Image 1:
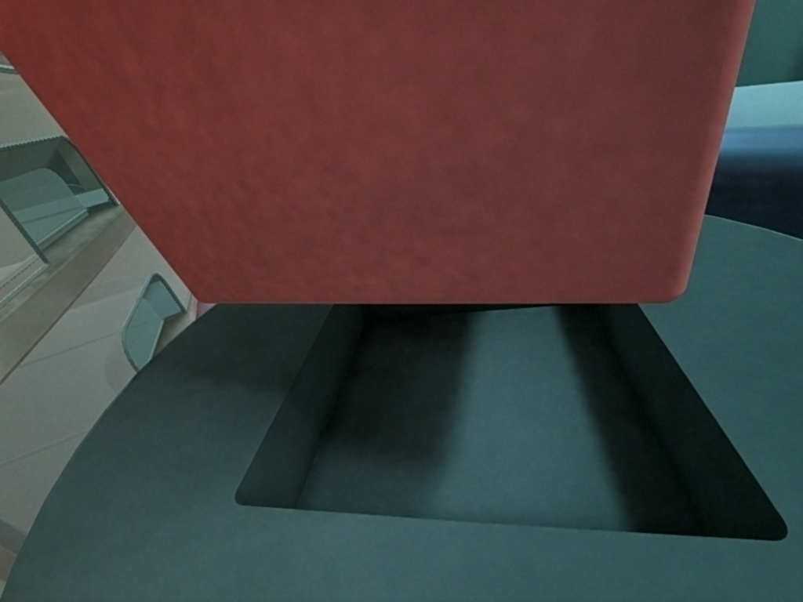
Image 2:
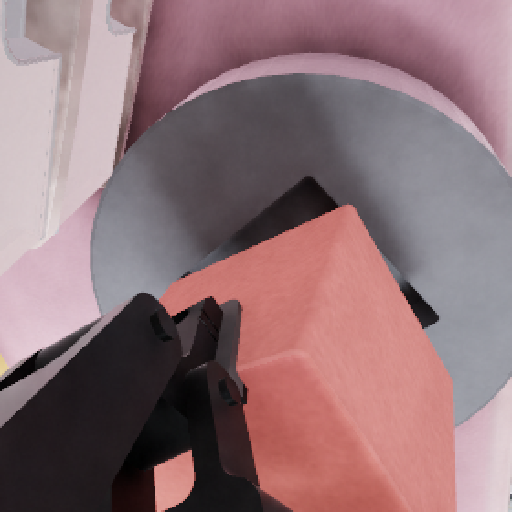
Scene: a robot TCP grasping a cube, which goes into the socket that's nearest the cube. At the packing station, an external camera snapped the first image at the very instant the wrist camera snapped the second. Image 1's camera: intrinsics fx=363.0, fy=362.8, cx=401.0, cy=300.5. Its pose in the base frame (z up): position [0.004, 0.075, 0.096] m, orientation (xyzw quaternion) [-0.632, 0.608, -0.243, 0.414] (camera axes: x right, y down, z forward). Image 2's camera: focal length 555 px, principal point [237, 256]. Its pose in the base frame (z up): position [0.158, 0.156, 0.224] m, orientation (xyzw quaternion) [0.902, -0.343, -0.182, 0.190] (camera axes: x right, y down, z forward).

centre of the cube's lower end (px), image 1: [433, 194]
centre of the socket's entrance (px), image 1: [464, 340]
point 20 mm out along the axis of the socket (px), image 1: [453, 261]
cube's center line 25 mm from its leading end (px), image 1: [399, 49]
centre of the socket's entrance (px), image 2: [298, 303]
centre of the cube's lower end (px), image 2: [306, 330]
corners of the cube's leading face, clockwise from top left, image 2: [169, 282], [351, 199], [455, 382], [271, 428]
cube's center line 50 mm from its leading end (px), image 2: [267, 443]
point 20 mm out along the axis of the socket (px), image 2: [292, 333]
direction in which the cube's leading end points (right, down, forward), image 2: [0.30, -0.47, 0.83]
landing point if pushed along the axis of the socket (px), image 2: [313, 283]
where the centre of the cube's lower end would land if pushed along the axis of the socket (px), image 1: [451, 313]
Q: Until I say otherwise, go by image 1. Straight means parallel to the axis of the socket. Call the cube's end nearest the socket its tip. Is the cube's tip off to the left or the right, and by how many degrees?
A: The right, 4.2°
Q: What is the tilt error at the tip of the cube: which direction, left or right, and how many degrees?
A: Right, 4.2°
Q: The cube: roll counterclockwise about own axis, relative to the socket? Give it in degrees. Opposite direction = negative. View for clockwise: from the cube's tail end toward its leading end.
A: -11.2
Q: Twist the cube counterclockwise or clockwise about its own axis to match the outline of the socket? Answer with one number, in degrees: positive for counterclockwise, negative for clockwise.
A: 11.2
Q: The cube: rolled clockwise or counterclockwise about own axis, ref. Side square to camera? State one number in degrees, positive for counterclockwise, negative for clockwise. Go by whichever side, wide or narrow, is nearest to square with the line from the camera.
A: -19.6
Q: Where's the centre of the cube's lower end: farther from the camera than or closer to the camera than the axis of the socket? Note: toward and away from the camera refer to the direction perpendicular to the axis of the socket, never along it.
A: farther
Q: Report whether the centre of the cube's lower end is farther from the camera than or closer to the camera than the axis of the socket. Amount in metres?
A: farther, 0.0106 m
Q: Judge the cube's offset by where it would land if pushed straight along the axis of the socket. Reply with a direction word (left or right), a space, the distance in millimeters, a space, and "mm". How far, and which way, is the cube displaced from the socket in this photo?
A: left 2.0 mm
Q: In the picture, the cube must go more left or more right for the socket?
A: More right
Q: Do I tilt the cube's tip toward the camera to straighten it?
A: Yes.
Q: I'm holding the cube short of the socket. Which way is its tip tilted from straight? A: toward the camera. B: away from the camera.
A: B
